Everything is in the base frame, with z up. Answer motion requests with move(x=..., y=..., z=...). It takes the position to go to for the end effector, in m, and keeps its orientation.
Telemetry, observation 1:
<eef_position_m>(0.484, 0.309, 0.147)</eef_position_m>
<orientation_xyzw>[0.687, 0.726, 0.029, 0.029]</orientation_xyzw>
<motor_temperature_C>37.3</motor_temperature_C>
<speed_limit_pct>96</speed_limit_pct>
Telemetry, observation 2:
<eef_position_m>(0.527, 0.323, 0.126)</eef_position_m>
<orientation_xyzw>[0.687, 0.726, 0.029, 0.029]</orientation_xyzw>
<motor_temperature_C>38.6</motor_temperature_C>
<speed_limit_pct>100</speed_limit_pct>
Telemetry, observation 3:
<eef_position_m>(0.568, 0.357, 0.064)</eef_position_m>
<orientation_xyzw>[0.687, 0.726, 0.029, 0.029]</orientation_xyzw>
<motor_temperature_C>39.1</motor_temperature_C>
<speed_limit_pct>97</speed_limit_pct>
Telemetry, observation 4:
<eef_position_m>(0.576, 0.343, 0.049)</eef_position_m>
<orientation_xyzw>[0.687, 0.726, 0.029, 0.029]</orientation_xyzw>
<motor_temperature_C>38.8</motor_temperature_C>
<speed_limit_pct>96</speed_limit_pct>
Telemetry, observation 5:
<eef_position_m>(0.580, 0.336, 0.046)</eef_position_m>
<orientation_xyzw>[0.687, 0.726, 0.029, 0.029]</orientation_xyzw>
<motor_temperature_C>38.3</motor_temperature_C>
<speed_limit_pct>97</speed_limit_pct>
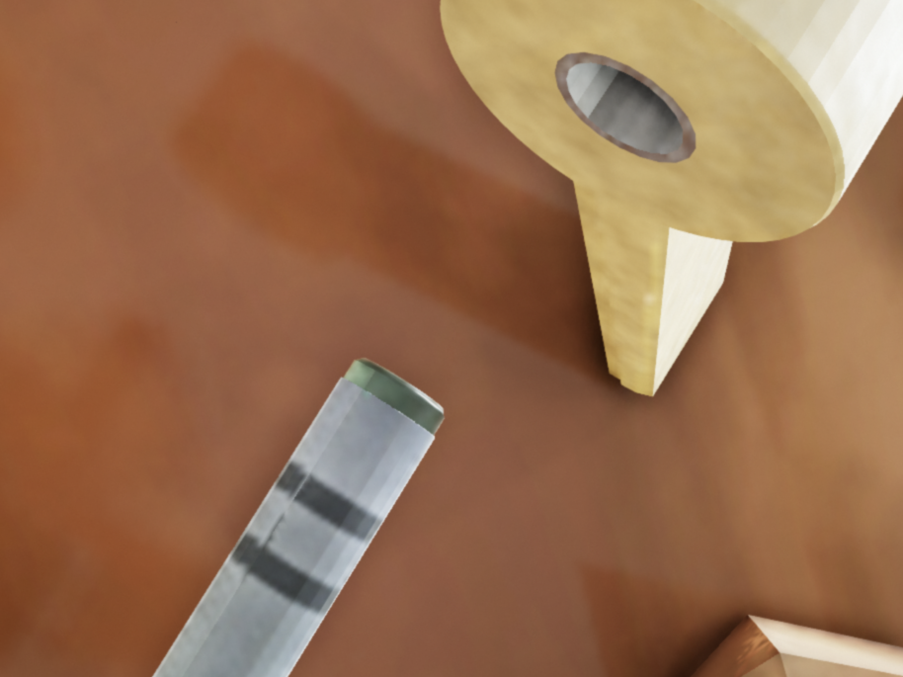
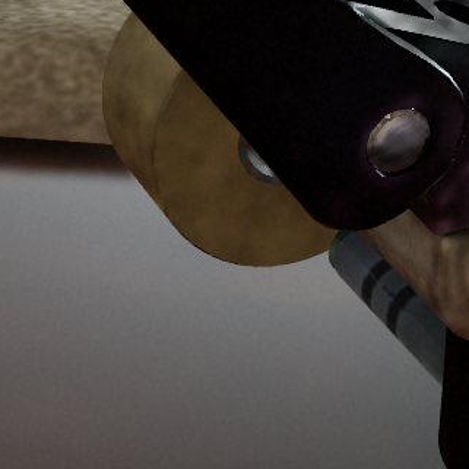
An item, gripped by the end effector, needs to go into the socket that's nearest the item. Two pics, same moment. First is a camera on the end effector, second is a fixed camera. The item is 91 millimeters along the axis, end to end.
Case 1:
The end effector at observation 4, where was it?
(0.576, 0.343, 0.049)
